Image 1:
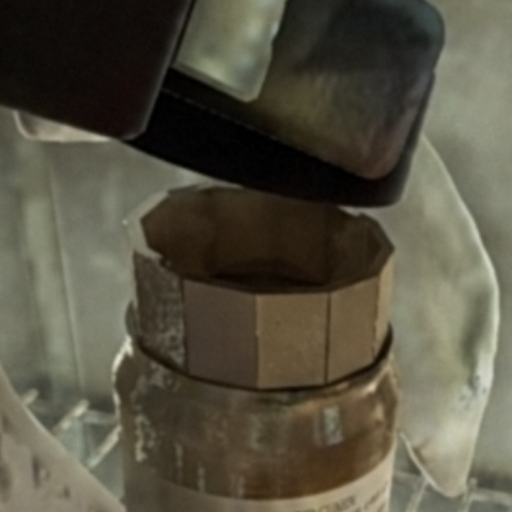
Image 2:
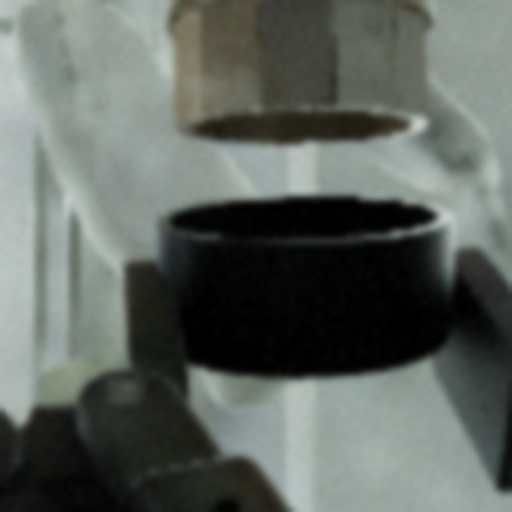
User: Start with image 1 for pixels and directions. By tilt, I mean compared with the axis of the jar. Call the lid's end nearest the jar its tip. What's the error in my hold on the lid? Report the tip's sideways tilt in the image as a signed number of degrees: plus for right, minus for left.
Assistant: -9°
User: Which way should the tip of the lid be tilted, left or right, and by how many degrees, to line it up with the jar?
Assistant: Right, 9 degrees
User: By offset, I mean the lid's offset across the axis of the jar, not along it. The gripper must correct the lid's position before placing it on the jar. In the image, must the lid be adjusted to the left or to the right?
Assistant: To the right
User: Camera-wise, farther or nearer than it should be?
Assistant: Nearer
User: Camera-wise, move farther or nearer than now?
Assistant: Farther
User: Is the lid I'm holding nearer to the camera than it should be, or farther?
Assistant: It's nearer than it should be.
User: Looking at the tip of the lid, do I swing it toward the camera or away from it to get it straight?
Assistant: Away
